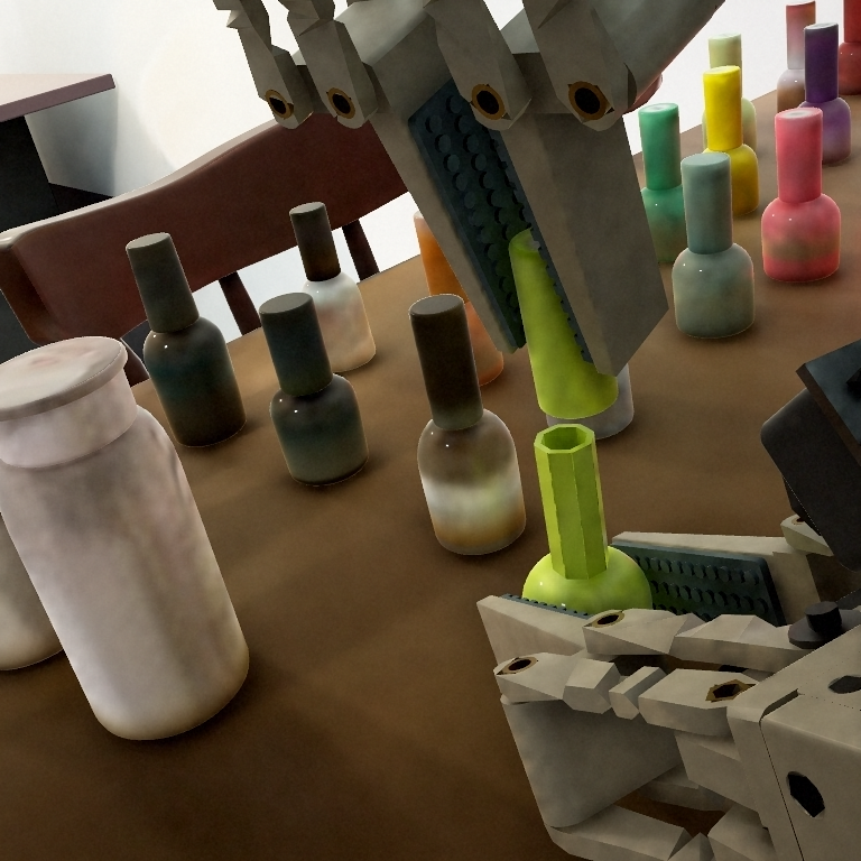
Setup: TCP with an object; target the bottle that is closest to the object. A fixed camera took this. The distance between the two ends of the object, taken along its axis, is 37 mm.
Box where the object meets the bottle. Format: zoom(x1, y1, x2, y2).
zoom(440, 290, 680, 530)
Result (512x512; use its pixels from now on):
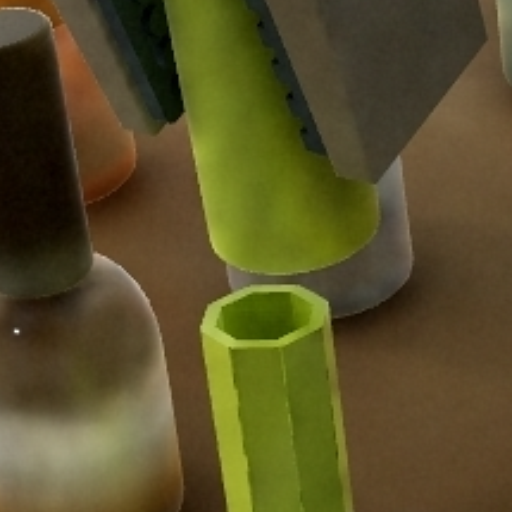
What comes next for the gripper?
Shift the object 4.2 mm to the left and 4.0 mm nearer to the camera. Then slide it straight on.
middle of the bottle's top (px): [263, 315]
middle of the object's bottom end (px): [295, 233]
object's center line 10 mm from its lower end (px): [281, 144]
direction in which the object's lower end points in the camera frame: [0.21, 0.84, 0.49]
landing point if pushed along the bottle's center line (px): [303, 289]
